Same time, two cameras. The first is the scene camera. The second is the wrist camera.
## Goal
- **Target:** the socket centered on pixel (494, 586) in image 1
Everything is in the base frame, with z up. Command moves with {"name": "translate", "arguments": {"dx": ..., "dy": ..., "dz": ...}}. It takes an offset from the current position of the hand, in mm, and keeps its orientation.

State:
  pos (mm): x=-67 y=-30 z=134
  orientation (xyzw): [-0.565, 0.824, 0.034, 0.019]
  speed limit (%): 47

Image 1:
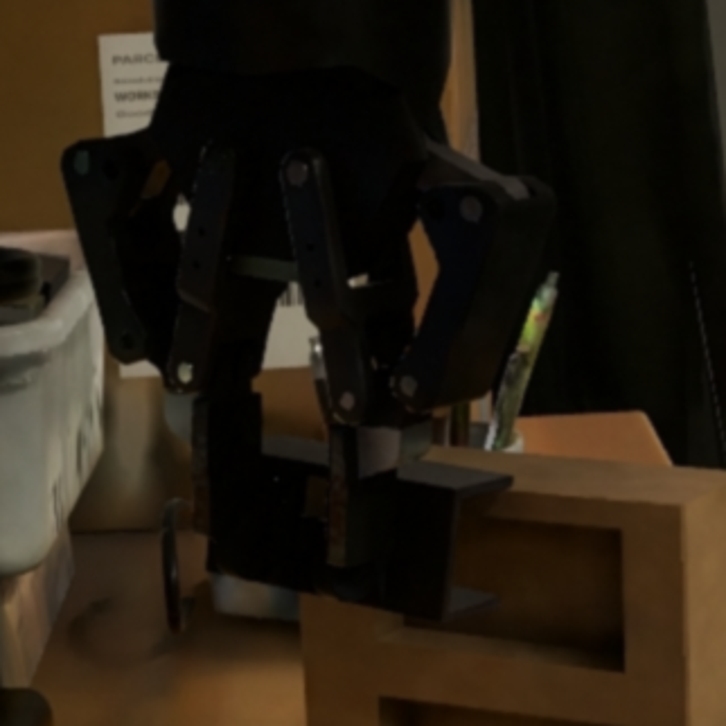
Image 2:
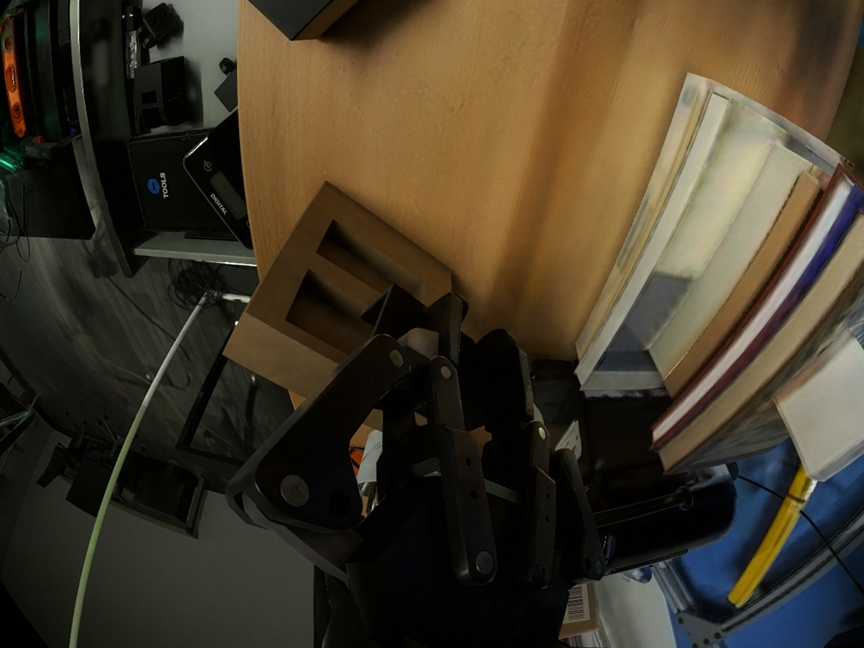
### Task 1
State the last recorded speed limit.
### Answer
47%
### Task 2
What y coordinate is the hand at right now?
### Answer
-30 mm
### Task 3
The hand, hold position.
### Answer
{"name": "translate", "arguments": {"dx": 0, "dy": 0, "dz": 0}}
